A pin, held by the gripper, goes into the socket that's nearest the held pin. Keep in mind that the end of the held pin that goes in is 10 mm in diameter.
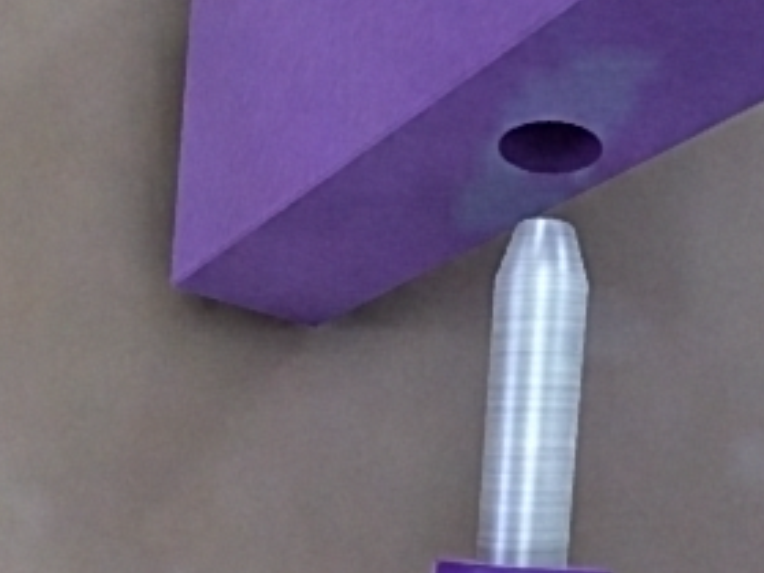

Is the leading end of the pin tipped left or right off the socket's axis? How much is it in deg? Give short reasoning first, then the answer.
Leading end at x=545, y=225
30 mm back along its center line: x=525, y=507
If it were straight, that would be at x=530, y=502
The difference has a component of 5.2 px left
At about 9.3 px/mm, that's 5.2 / 9.3 = 0.6 mm
Its rear end leans asin(0.6 / 30) = 1° that way, so its leading end points right
Answer: 1° right
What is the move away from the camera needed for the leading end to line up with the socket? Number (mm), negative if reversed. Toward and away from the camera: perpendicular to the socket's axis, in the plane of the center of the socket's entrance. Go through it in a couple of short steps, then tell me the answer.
Leading end at x=545, y=225, socket at x=550, y=148
Gap along the axis ≈ 7.1 mm
Pushed straight in, it lands at x=549, y=160
Its miss has a component of 11.6 px farther from the camera
Scale that way ≈ 4.7 px/mm
Offset = 11.6 / 4.7 = 2.5 mm
Answer: -2.5
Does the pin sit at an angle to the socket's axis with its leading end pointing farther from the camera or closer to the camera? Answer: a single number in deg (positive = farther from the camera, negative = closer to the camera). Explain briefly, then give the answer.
If it were straight, the pin would be seen about 66° from end-on
It's seen about 76° from end-on
Its rear end leans 76 - 66 = 10° farther from the camera, so its leading end points closer to the camera
Answer: -10
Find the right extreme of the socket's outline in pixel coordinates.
x=602, y=150
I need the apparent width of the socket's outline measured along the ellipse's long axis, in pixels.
105
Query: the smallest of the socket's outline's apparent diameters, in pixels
53
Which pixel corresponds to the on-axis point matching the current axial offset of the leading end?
x=546, y=214
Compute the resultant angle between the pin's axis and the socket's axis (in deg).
10
